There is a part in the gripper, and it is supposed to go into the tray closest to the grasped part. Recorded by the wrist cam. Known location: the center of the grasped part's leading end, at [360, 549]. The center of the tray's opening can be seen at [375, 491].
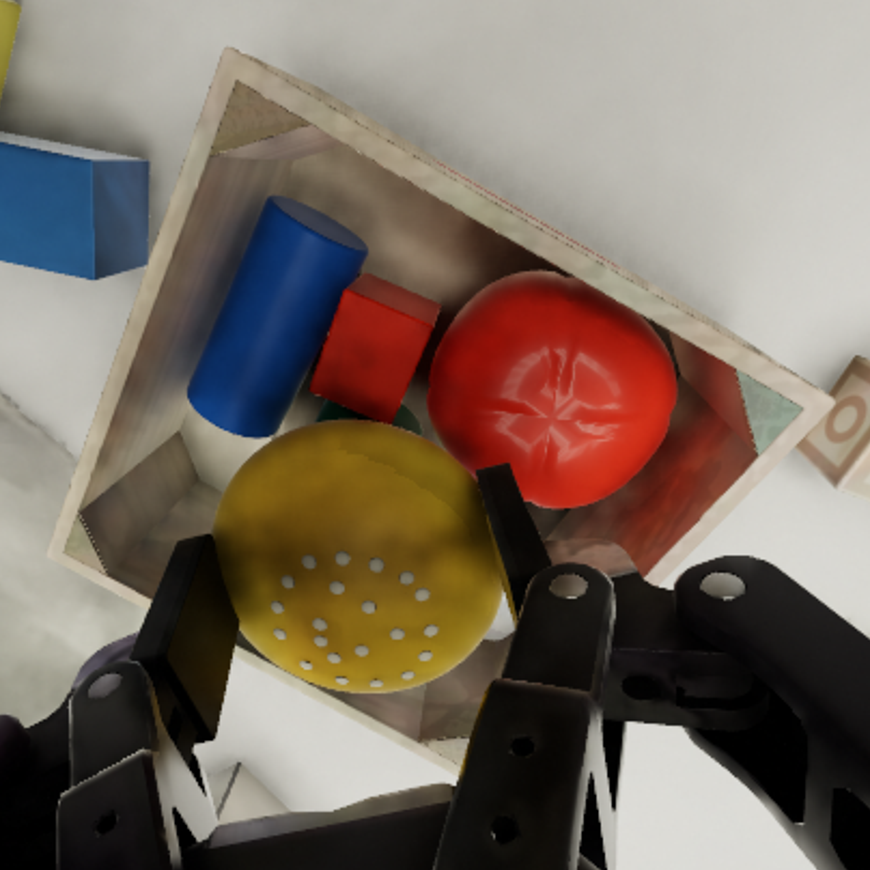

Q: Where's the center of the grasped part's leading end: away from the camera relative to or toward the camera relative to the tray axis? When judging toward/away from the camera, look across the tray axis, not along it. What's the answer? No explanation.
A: away
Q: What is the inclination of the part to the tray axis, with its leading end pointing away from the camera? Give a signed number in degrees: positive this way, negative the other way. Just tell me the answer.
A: 0
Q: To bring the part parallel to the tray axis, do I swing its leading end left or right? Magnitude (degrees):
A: 0 degrees
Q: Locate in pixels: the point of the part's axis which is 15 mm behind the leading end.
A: [347, 586]
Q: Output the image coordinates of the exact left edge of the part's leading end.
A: [228, 501]
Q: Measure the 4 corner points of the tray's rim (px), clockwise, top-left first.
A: [237, 70], [802, 408], [466, 769], [62, 552]
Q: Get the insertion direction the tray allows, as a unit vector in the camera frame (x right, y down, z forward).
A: [0.17, -0.41, 0.89]
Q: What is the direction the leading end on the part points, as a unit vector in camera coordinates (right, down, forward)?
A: [0.18, -0.42, 0.89]
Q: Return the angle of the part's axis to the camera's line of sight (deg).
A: 33
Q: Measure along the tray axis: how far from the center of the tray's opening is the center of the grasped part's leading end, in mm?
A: 3 mm
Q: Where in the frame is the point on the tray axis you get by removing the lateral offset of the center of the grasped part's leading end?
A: [372, 498]
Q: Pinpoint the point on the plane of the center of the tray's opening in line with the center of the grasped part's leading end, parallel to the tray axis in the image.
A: [362, 541]
